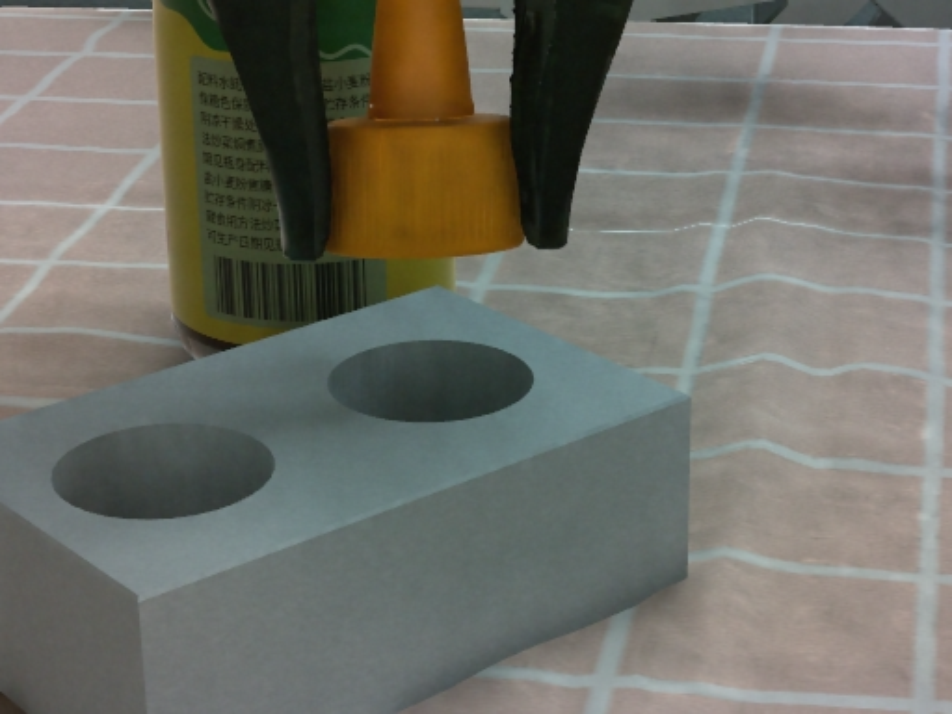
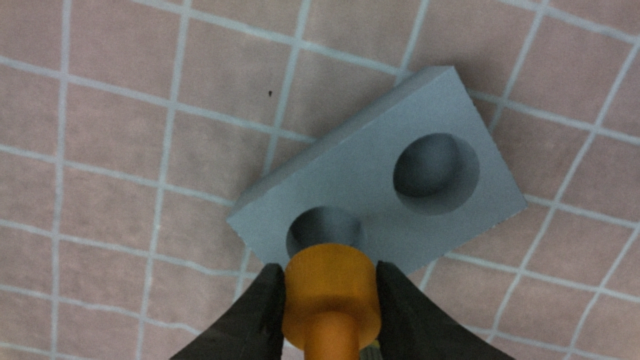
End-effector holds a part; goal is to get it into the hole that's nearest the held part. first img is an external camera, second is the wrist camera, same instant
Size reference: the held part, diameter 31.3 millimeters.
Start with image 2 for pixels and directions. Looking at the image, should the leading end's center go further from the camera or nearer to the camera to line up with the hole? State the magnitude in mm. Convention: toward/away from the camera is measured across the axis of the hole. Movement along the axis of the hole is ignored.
Nearer, 1 mm
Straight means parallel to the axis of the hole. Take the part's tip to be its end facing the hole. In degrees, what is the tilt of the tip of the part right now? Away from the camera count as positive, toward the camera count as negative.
-13°
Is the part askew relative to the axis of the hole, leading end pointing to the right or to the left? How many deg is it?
Right, 1°
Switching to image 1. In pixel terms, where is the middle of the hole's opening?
[430, 379]
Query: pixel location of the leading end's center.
[423, 246]
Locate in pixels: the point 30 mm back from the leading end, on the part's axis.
[417, 51]
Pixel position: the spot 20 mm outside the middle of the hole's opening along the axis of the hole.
[427, 261]
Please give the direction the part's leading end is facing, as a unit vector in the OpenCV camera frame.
[0.03, 0.99, 0.16]
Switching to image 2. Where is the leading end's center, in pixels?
[329, 277]
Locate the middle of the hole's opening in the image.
[326, 243]
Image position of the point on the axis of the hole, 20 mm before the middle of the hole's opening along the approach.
[328, 271]
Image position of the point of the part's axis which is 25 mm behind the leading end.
[332, 346]
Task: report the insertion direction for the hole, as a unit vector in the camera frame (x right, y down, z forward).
[-0.01, -0.31, 0.95]
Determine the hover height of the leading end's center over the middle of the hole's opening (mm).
22 mm
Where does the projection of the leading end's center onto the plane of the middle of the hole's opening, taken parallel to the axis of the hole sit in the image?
[327, 244]
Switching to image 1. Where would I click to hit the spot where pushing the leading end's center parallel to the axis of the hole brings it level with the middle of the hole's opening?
[426, 378]
